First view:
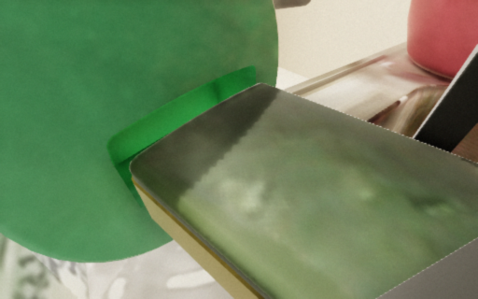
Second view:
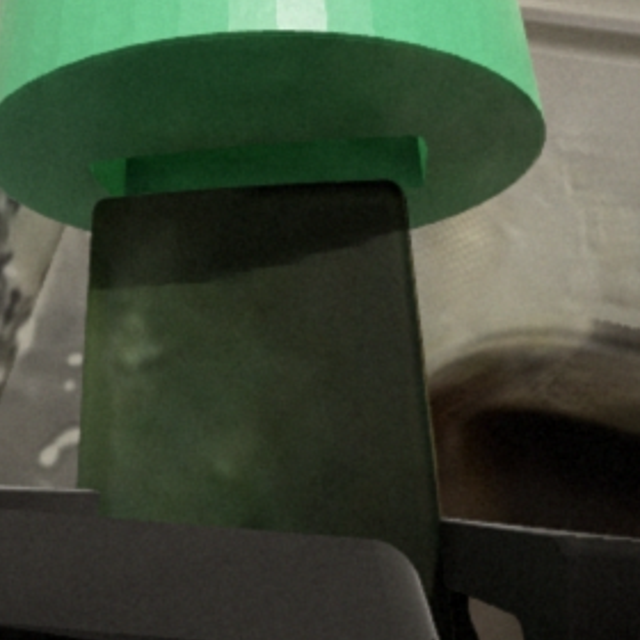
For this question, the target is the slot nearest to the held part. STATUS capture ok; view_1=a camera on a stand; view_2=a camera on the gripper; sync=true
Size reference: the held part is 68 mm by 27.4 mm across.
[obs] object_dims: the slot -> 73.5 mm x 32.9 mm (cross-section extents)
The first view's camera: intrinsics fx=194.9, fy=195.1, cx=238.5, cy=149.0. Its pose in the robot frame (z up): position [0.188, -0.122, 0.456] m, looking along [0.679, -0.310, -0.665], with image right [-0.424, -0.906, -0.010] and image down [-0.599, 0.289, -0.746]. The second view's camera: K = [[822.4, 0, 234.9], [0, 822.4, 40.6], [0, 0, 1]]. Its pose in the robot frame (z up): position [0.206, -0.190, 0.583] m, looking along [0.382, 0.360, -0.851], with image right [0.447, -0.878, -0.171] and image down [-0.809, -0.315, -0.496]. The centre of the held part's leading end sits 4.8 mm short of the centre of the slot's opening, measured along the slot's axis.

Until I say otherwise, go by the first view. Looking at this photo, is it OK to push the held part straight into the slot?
Not yet. Tilt the held part's rear end 3° up in the image and 3° toward the camera, pivoting on its leading end. Move the held part 3.1 mm up in the image. Then guide it straight in.
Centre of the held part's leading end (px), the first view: (210, 134)
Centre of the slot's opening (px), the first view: (206, 123)
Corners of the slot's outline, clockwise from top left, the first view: (95, 136), (256, 58), (254, 118), (141, 208)
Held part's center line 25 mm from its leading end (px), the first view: (263, 164)
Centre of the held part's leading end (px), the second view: (249, 197)
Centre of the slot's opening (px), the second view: (259, 173)
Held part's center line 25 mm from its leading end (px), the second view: (253, 314)
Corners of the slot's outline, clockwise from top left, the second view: (78, 159), (428, 130), (424, 186), (123, 208)
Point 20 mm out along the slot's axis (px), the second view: (262, 262)
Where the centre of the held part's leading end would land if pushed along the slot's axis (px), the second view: (249, 177)
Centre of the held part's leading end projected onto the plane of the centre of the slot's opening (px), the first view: (202, 130)
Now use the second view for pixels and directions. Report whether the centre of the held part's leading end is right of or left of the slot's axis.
Left
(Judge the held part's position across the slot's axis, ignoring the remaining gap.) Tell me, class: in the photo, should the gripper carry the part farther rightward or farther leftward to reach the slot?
It should carry it farther rightward.
